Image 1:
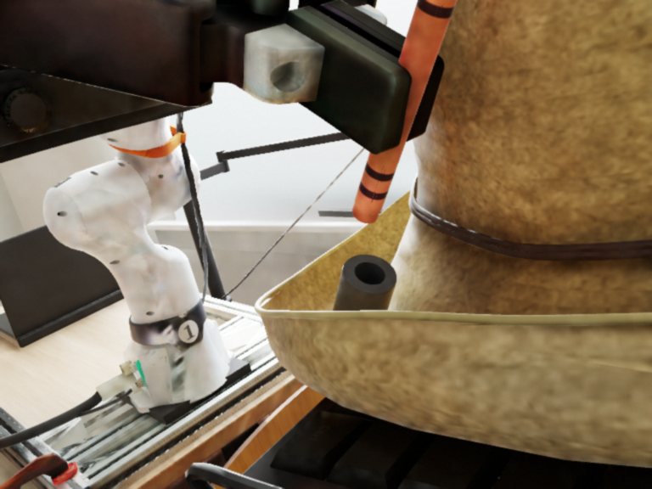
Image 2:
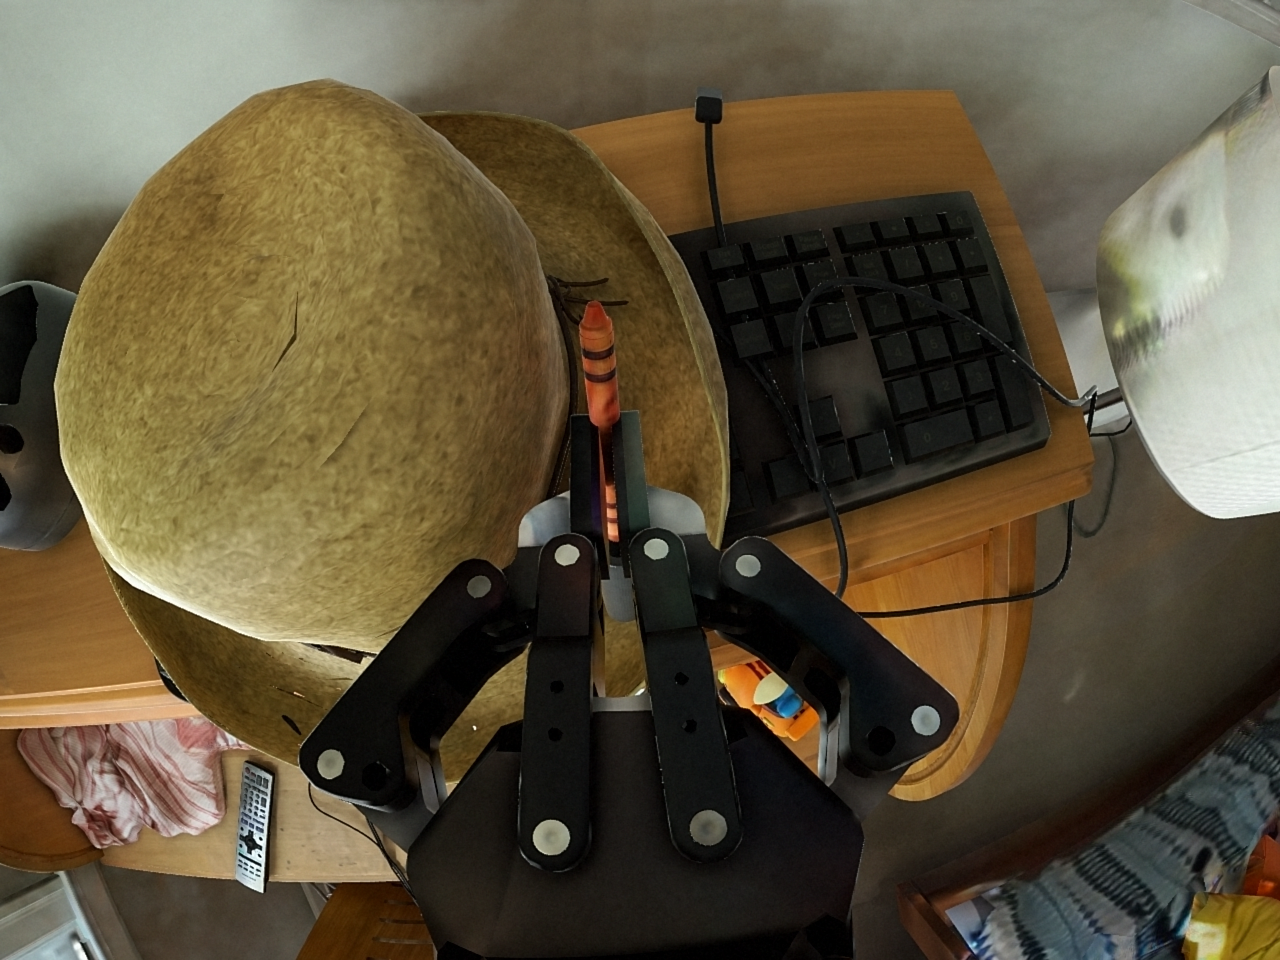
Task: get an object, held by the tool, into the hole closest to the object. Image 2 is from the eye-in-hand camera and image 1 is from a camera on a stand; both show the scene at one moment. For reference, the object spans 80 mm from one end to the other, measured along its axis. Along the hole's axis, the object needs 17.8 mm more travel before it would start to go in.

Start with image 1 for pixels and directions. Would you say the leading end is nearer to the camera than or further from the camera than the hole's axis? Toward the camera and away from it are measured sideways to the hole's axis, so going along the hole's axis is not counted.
further
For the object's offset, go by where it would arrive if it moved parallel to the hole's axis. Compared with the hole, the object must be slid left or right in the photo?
Right
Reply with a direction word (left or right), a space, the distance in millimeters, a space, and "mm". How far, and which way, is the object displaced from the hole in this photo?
left 5.6 mm
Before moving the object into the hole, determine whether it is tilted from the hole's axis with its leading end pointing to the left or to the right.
left
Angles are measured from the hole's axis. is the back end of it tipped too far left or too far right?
right
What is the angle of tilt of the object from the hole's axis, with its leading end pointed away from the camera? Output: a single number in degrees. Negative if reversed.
2.6
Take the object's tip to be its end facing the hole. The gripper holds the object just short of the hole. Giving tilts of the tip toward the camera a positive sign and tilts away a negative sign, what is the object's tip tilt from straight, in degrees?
-2.6°
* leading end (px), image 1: (364, 215)
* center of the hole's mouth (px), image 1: (369, 273)
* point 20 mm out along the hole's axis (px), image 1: (383, 221)
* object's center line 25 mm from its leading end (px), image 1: (388, 143)
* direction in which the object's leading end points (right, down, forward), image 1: [-0.20, 0.69, 0.70]
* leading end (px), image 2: (617, 532)
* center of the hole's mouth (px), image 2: (618, 545)
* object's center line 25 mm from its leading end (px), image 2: (611, 476)
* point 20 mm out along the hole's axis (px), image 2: (614, 511)
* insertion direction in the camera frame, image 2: [0.03, 0.63, 0.78]
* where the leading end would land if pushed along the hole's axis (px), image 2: (620, 562)
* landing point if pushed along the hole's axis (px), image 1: (353, 260)
